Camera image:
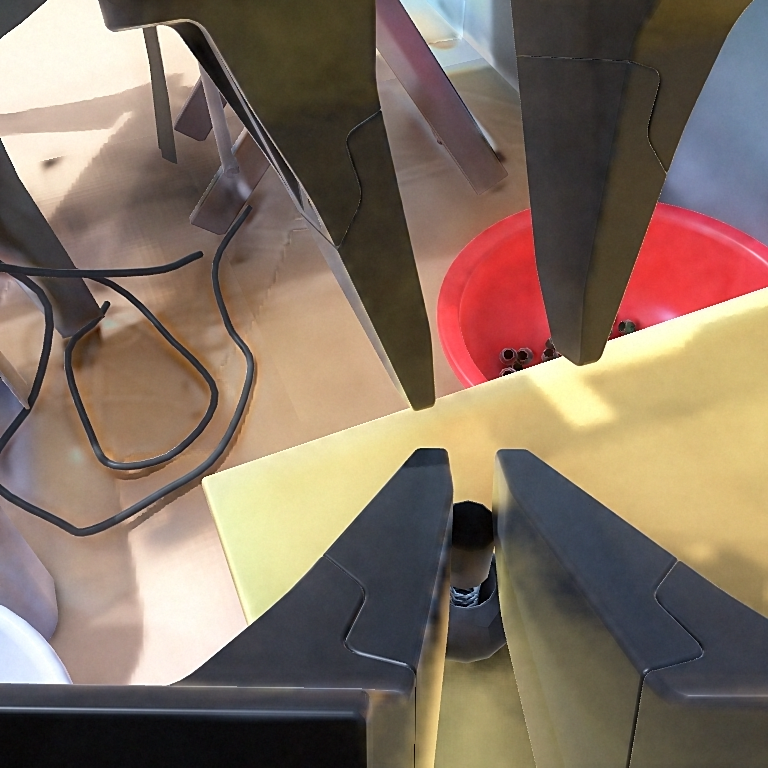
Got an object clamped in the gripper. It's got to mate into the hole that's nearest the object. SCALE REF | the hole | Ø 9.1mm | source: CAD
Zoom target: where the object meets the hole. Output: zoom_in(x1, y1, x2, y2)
zoom_in(380, 480, 570, 670)
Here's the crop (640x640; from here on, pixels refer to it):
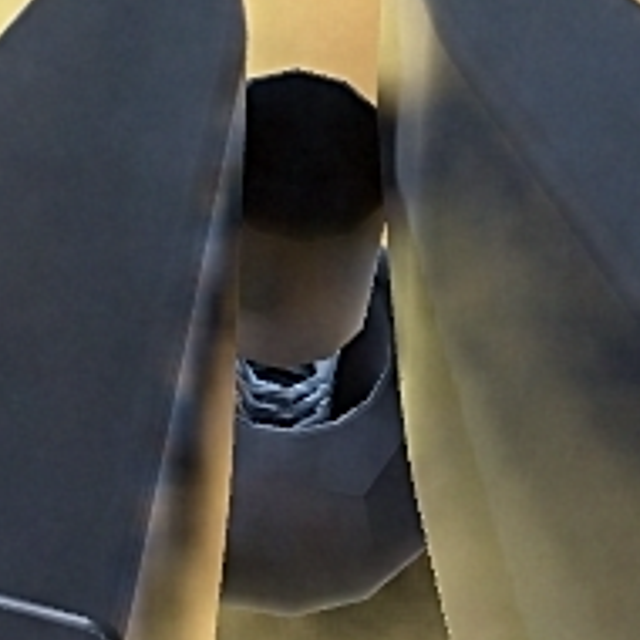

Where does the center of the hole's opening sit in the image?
[287, 330]

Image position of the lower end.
[280, 288]

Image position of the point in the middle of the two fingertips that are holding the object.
[284, 20]

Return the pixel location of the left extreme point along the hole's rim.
[183, 319]

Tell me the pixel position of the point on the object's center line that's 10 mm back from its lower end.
[296, 180]

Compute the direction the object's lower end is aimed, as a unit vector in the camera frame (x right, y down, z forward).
[0.01, 0.61, 0.79]

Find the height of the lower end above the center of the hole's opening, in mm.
4

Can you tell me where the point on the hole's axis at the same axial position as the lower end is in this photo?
[291, 282]

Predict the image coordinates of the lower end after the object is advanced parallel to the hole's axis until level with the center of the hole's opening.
[276, 337]

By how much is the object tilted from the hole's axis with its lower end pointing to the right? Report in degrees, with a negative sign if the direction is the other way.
-1.6

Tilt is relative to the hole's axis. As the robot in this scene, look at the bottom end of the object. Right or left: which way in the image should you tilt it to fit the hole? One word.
right

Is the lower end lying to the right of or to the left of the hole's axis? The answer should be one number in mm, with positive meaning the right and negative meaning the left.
0

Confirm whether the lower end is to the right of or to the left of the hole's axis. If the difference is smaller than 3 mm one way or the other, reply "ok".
ok

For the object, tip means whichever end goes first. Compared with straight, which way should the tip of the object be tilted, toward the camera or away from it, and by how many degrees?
Toward the camera, 4.0°

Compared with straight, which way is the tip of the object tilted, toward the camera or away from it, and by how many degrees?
Away from the camera, 4.0°
